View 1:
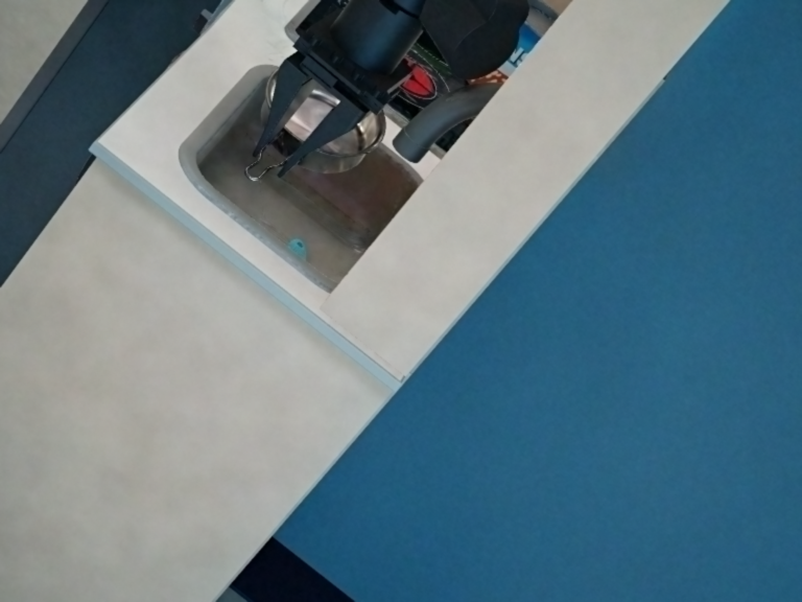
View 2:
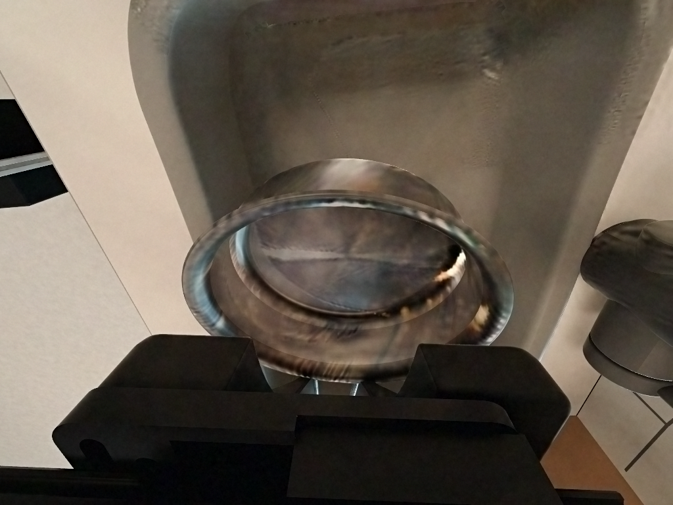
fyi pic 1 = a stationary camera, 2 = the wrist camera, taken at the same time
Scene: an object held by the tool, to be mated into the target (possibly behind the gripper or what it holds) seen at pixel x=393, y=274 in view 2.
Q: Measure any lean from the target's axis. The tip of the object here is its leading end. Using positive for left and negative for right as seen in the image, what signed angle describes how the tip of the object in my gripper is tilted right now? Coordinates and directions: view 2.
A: -9°

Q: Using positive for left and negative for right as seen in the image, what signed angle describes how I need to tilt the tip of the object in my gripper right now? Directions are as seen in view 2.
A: 9°

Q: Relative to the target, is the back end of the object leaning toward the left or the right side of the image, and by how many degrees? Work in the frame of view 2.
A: Toward the left side, 9 degrees

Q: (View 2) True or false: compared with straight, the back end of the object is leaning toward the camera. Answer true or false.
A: false

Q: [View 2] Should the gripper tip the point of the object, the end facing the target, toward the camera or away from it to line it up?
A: Away from it

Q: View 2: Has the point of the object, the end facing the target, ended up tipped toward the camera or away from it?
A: Toward the camera

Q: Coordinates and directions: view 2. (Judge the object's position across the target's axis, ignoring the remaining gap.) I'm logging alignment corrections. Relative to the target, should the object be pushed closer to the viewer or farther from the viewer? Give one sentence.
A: It should be pushed farther from the viewer.

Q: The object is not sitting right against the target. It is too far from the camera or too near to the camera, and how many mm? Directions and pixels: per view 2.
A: Too near to the camera, by 24.6 mm.

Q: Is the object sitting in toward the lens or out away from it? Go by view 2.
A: in

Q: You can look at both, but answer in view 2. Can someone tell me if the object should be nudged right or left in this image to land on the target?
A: It should be nudged right.

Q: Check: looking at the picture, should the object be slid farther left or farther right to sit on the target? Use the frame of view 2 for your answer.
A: Farther right

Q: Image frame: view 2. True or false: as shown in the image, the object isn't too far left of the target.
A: False
